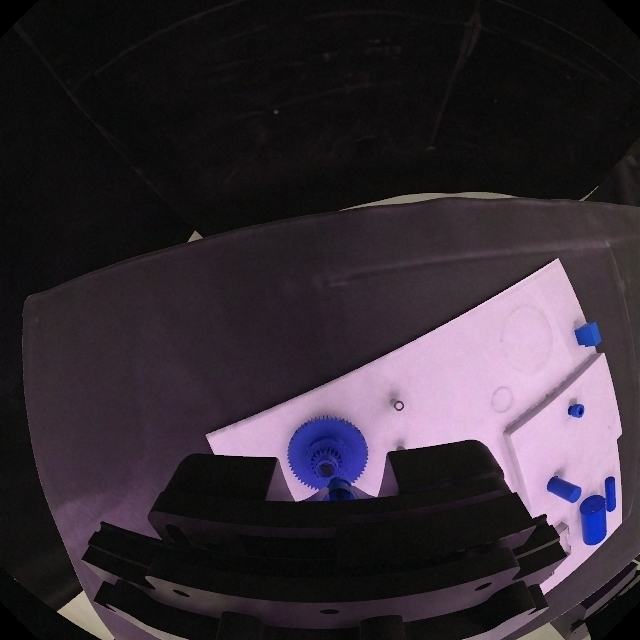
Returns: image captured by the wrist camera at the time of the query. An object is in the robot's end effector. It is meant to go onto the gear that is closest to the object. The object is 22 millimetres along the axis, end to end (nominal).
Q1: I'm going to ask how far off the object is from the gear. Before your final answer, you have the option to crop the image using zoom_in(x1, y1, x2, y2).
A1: zoom_in(300, 440, 400, 540)
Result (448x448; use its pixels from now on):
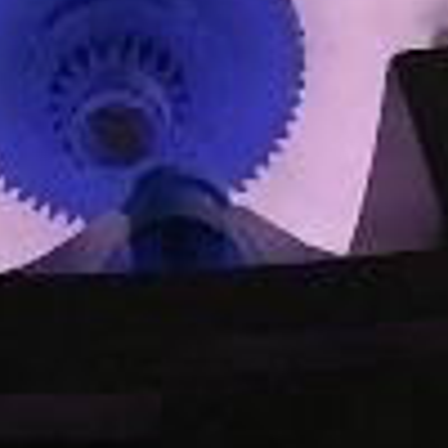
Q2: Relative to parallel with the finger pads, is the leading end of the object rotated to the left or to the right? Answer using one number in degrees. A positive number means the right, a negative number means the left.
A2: 0
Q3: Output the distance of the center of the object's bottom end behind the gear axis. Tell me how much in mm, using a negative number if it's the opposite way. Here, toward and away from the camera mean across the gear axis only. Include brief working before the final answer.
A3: Leading end at (176, 210), gear at (116, 134)
Gap along the axis ≈ 26.0 mm
Pushed straight on, it lands at (172, 143)
Its miss has a component of 9.2 px away from the viewer
Scale that way ≈ 6.13 px/mm
Offset = 9.2 / 6.13 = 1.5 mm
Answer: 1.5
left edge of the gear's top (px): (64, 134)
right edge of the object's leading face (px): (233, 210)
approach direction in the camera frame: [0.04, 0.16, 0.99]
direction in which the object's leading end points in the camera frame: [0.06, 0.10, 0.99]
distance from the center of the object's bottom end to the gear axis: 8.3 mm
